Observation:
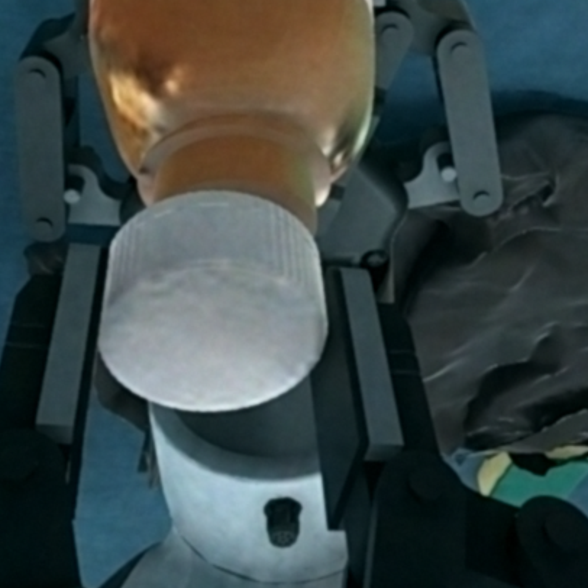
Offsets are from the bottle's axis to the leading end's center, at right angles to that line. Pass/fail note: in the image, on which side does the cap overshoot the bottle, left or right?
Left
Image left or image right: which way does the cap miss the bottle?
Image left
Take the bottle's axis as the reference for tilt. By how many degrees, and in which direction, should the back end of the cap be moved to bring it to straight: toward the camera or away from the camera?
13°, away from the camera
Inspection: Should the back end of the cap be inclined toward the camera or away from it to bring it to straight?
The back end should be inclined 13° away from the camera.
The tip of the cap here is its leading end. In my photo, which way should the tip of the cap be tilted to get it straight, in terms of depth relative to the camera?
Toward the camera
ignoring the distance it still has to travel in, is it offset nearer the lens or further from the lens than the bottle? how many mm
nearer the lens, 2.2 mm
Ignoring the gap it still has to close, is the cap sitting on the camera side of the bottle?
Yes
